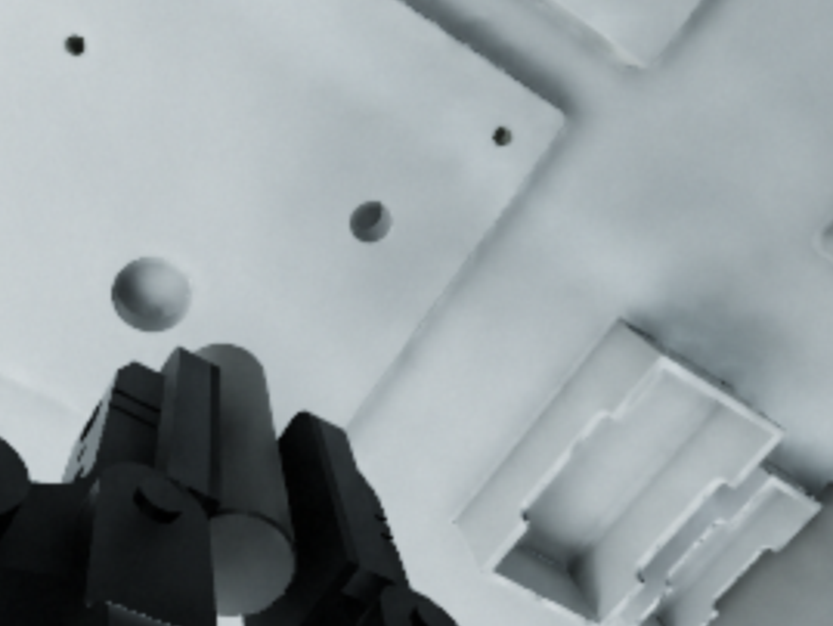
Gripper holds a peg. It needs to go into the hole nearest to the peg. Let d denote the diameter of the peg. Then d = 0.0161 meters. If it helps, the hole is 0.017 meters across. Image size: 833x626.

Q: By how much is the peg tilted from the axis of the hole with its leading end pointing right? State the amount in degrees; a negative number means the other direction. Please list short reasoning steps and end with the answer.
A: Leading end at (221, 383)
30 mm back along its center line: (226, 478)
If it were straight, that would be at (227, 479)
The difference has a component of 0.8 px left
At about 6.99 px/mm, that's 0.8 / 6.99 = 0.1 mm
Its back end leans asin(0.1 / 30) = 0° that way
Answer: 0
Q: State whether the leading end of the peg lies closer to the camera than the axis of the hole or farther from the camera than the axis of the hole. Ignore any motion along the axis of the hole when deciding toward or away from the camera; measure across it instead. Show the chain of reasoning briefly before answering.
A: Leading end at (221, 383), hole at (152, 295)
Gap along the axis ≈ 35.8 mm
Pushed straight in, it lands at (216, 308)
Its miss has a component of 11.0 px farther from the camera
Scale that way ≈ 4.31 px/mm
Offset = 11.0 / 4.31 = 2.6 mm
Answer: farther
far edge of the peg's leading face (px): (218, 423)
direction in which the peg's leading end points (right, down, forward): [-0.06, -0.36, 0.93]
